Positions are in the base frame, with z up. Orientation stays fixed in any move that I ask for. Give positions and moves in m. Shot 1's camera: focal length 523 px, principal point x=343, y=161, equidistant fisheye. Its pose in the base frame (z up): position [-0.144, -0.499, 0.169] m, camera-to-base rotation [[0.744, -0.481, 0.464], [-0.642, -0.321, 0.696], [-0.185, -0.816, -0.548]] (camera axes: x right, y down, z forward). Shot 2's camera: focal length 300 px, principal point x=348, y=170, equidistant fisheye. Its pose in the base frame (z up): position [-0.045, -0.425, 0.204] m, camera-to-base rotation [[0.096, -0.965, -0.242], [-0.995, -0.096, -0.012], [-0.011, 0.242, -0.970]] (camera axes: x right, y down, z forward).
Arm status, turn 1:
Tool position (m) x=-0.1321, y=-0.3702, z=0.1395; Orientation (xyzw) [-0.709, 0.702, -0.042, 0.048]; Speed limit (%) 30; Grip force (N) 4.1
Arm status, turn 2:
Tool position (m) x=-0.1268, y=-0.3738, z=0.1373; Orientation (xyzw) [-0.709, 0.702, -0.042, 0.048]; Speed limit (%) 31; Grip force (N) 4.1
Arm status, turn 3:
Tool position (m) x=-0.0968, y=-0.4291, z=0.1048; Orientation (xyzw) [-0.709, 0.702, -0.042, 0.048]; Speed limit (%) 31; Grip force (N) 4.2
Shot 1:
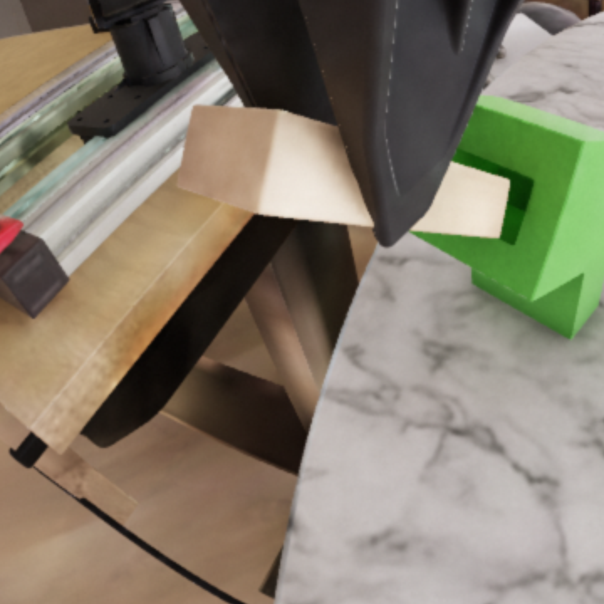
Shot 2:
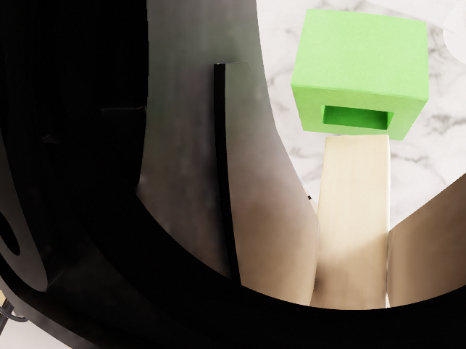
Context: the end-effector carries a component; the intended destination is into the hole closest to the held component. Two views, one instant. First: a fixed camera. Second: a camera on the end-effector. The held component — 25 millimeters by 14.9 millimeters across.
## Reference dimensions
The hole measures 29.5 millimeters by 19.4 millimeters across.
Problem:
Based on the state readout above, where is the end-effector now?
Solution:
x=-0.0968, y=-0.4291, z=0.1048

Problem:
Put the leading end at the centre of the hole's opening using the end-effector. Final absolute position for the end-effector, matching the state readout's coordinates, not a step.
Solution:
x=-0.0865, y=-0.4269, z=0.0994

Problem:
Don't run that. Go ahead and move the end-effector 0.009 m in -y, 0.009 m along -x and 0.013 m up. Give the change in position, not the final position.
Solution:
x=-0.0090, y=-0.0090, z=0.0130

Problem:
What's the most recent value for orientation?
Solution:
[-0.709, 0.702, -0.042, 0.048]
